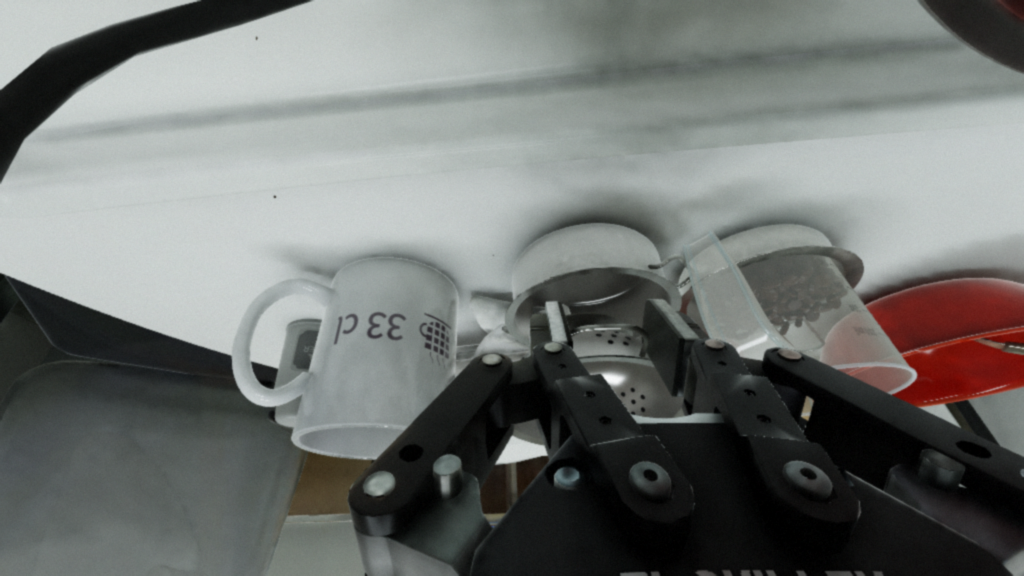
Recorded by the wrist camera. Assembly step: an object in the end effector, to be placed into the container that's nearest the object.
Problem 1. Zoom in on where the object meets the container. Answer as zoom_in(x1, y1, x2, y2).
zoom_in(430, 160, 740, 470)
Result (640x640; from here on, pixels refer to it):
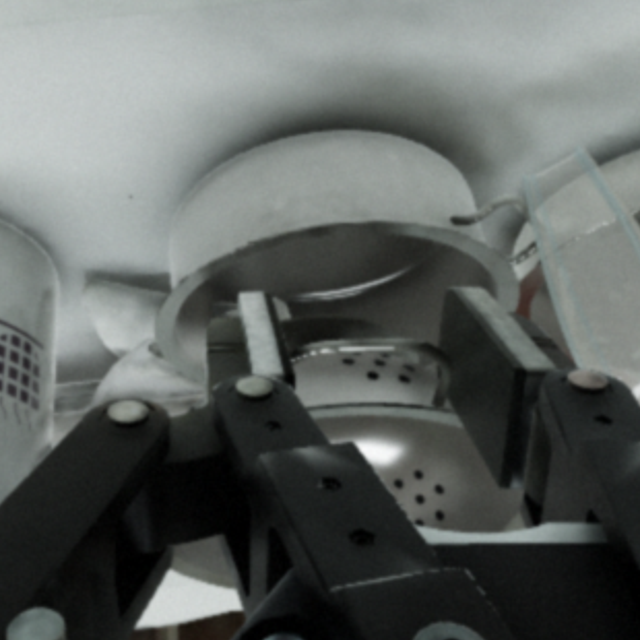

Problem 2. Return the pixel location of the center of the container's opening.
(332, 327)

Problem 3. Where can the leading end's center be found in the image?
(313, 378)

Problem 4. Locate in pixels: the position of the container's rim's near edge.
(322, 238)

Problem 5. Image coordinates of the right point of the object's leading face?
(418, 365)

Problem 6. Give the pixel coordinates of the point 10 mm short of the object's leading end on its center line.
(317, 409)

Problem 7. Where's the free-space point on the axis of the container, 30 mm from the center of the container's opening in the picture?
(348, 428)

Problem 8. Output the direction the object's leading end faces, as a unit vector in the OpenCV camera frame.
[0.00, -0.75, 0.66]

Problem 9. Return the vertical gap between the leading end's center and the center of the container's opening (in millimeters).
14.6 mm

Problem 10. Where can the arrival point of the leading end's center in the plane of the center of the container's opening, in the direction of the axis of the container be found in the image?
(306, 331)

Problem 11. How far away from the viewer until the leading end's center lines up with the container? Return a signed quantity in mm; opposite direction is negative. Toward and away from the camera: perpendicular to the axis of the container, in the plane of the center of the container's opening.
-0.1

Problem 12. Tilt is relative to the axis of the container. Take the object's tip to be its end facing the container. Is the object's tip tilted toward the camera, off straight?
No.

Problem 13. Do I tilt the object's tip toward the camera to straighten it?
Yes.

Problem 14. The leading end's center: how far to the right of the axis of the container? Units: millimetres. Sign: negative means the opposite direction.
-7.2
